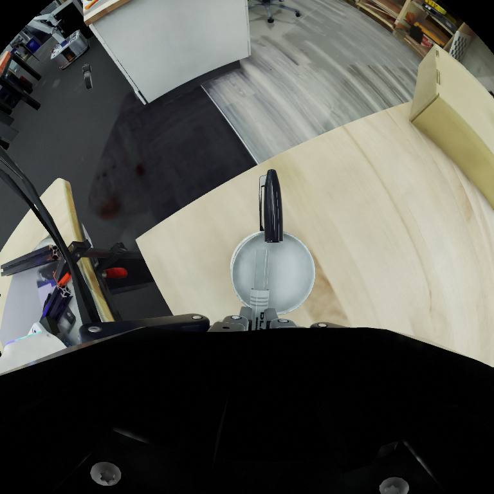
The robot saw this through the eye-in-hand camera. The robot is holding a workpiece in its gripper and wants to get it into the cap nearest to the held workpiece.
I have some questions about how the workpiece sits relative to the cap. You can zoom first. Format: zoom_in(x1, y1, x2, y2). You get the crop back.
zoom_in(200, 210, 300, 310)
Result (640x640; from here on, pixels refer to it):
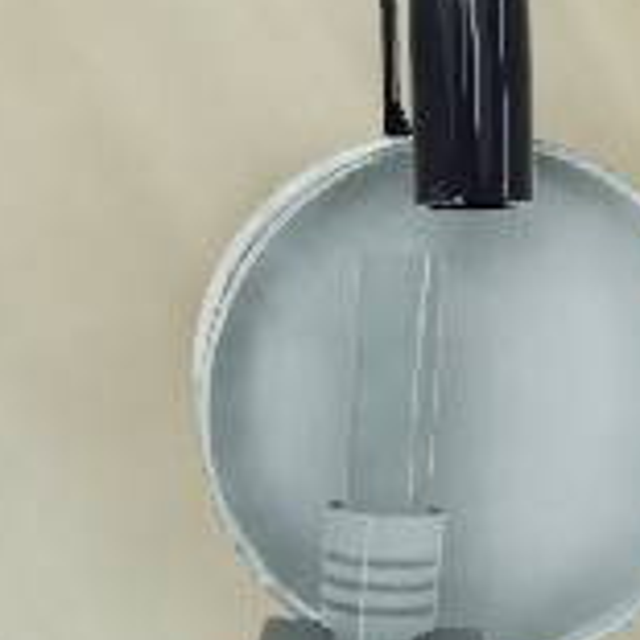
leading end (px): [401, 254]
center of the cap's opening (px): [474, 206]
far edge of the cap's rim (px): [472, 209]
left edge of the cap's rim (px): [424, 206]
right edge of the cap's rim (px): [523, 205]
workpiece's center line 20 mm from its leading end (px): [389, 446]
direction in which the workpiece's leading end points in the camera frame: [0.06, -1.00, 0.06]
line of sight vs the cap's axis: 86.1°
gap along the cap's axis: 5.1 mm
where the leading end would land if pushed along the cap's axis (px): [400, 206]
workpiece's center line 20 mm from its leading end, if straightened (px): [403, 446]

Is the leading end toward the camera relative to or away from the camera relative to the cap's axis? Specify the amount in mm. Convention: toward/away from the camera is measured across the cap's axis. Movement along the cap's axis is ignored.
Can't tell exactly from this view: somewhere between 12.0 mm toward and 13.0 mm away. A closer look or another angle would help.

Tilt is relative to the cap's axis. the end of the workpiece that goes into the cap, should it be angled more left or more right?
left

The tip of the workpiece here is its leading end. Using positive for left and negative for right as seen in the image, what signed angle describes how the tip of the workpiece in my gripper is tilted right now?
-4.0°
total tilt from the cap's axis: 4.1°
